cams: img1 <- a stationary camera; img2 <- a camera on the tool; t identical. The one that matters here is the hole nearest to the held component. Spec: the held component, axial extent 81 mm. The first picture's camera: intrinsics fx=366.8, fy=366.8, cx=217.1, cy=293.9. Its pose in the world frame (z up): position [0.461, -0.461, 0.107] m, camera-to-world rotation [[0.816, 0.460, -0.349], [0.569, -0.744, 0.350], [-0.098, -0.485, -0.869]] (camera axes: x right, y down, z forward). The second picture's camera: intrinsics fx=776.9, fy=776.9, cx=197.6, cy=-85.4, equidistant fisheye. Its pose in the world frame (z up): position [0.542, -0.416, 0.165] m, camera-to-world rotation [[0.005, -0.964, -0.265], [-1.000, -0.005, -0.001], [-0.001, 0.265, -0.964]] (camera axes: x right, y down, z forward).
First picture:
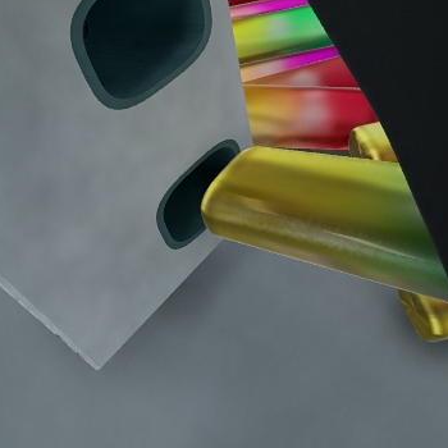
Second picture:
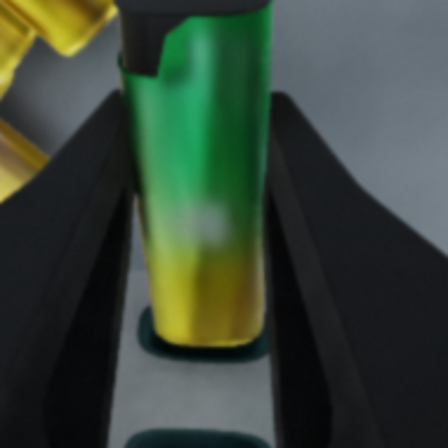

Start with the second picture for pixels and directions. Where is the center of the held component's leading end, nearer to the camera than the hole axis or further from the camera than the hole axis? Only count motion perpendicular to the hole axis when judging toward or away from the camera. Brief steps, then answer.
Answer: The second picture: leading end at (209, 327), hole at (205, 331)
The first picture: leading end at (227, 188), hole at (204, 194)
Let g be the gap along the axis, d the offset away from the second picture's camera, and s the offset to the right in the second picture
s ≈ 0.6 mm
In the second picture it looks 0.9 mm out along the axis: 0.54 g + 0.84 d = 0.9
In the first picture it looks 4.1 mm out along the axis: 0.77 g + 0.45 d - 0.46 s = 4.1
Solving: g = 8.1 mm, d = -4.1 mm
Answer: nearer
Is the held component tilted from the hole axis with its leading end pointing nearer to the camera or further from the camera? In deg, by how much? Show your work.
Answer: If it were straight, the held component would be seen about 33° from end-on
It's seen about 32° from end-on
Its rear end leans 33 - 32 = 1° nearer to the camera, so its leading end points further from the camera
Answer: 1° further
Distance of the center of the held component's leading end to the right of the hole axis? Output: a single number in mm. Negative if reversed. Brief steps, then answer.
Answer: Leading end at (209, 327), hole at (205, 331)
Gap along the axis ≈ 8.2 mm
Pushed straight in, it lands at (206, 348)
Its miss has a component of 2.8 px to the right
Scale that way ≈ 4.87 px/mm
Offset = 2.8 / 4.87 = 0.6 mm
Answer: 0.6
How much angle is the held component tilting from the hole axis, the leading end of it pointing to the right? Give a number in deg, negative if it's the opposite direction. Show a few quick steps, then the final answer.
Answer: Leading end at (209, 327)
50 mm back along its center line: (199, 157)
If it were straight, that would be at (229, 152)
The difference has a component of 29.1 px to the left
At about 6.56 px/mm, that's 29.1 / 6.56 = 4.4 mm
Its rear end leans asin(4.4 / 50) = 5° that way, so its leading end points to the right
Answer: 5
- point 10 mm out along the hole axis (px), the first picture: (239, 206)
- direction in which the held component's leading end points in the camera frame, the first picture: [-0.80, -0.31, 0.52]
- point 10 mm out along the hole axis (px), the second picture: (208, 305)
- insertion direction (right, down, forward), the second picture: [-0.05, 0.89, 0.45]
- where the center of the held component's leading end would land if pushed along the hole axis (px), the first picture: (198, 179)
